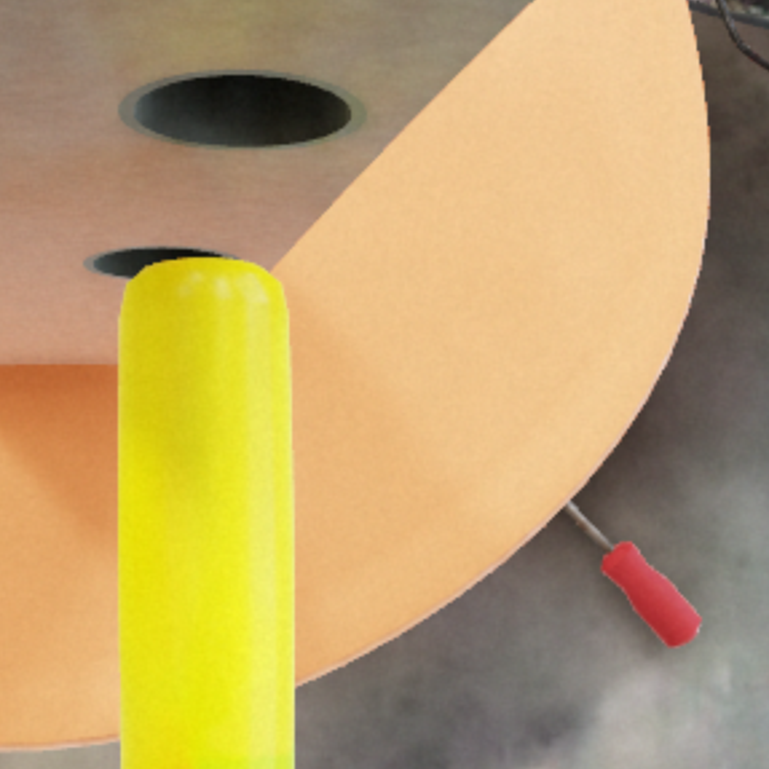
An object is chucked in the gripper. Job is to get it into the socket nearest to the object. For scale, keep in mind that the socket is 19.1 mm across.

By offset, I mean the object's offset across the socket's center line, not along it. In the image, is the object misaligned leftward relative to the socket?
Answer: Yes
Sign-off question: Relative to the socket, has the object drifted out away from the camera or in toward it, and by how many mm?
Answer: Out away from the camera, 7.1 mm
